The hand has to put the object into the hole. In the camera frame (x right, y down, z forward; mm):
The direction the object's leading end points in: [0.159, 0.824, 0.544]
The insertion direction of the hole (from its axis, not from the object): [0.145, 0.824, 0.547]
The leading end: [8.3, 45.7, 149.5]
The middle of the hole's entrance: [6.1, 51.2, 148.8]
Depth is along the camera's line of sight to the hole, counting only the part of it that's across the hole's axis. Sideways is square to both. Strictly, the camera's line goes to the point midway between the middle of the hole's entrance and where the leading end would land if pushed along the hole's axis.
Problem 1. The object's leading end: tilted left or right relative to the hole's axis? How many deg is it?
1° right
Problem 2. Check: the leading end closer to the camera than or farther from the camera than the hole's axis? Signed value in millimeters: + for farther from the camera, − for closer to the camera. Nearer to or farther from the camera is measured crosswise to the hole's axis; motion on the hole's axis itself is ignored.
3.2
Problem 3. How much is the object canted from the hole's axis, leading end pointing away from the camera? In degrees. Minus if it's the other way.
0
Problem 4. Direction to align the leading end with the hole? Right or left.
left
